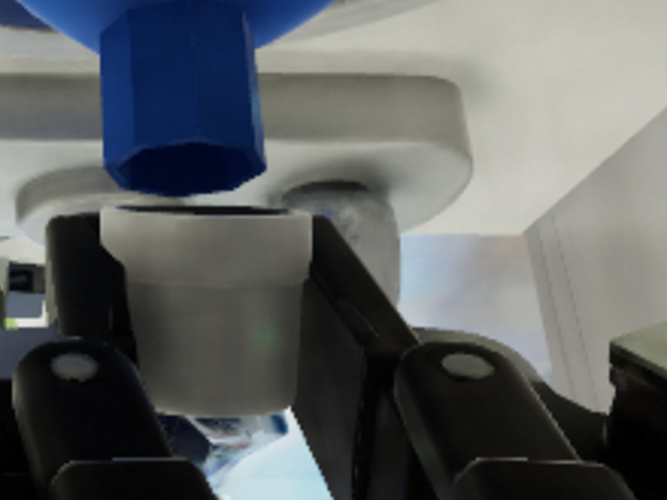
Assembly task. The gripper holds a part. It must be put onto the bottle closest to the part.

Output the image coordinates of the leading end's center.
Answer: [204, 209]
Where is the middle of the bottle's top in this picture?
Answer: [185, 169]
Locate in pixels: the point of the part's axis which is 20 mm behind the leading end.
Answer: [204, 376]
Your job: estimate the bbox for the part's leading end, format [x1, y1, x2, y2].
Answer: [100, 203, 311, 216]
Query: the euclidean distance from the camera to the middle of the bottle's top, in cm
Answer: 16.4 cm
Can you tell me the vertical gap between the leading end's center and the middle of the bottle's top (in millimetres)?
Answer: 5.3 mm
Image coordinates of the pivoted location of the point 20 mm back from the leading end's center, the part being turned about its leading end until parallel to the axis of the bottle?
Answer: [217, 374]
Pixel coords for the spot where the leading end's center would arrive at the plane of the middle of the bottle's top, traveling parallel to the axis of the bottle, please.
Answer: [201, 169]
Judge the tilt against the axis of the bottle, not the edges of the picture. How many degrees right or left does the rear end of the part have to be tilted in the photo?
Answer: 4° right.
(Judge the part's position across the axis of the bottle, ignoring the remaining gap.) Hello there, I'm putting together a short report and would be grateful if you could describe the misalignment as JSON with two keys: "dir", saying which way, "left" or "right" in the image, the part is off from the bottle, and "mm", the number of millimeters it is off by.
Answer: {"dir": "right", "mm": 2.0}
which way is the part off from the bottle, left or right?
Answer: right
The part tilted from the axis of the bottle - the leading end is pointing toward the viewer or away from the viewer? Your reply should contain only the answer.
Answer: Toward
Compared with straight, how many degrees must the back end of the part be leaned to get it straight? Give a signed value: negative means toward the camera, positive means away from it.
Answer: -23°
